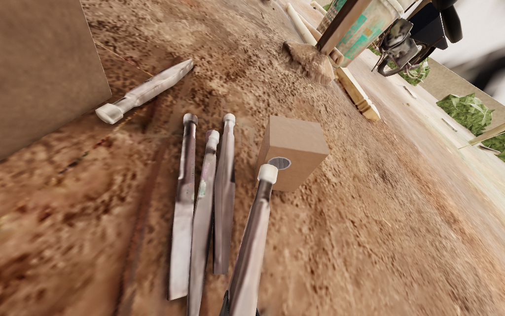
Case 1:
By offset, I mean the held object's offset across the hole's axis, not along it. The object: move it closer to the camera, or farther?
Closer
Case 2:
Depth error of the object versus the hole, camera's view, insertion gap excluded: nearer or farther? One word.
farther
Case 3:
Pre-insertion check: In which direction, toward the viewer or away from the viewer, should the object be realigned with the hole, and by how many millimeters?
Toward the viewer, 4.2 mm
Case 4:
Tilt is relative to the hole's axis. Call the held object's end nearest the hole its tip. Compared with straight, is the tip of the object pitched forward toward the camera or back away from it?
The tip is pitched forward toward the camera.
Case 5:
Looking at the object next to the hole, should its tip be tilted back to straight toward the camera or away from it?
Its tip should be tilted back away from the camera.
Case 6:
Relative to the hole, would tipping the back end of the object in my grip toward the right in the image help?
Yes
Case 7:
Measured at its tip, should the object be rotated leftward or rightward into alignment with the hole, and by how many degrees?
Leftward, 11°
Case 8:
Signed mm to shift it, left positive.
-10.9 mm
